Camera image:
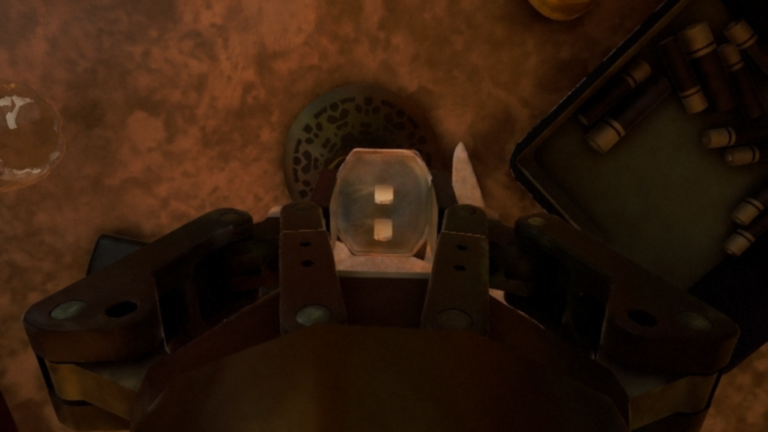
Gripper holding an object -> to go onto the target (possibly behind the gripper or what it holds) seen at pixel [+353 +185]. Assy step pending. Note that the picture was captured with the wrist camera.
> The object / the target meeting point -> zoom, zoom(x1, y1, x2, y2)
zoom(250, 80, 460, 290)
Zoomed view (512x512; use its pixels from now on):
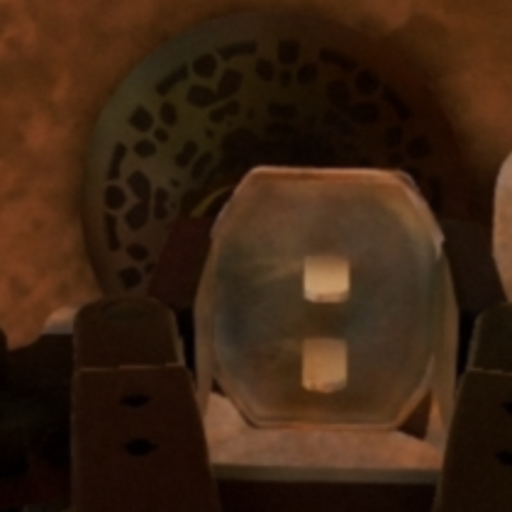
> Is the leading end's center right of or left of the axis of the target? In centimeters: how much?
1.29 cm right
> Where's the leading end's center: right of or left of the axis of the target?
right
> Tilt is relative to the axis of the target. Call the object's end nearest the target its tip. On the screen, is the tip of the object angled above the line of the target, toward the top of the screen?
Yes
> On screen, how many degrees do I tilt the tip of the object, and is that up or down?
8°, down
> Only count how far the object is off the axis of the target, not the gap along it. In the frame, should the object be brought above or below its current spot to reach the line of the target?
Above
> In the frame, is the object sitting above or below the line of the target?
Below
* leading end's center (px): [326, 299]
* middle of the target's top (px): [252, 257]
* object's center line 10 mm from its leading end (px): [325, 321]
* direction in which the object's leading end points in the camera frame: [0.00, -0.33, 0.95]
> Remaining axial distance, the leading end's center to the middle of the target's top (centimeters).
Can't tell exactly from nearly end-on: roughly 1.80 to 4.00 cm. A look from the side would help.
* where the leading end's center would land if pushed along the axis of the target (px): [326, 270]
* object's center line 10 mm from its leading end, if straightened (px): [325, 311]
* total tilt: 8 deg
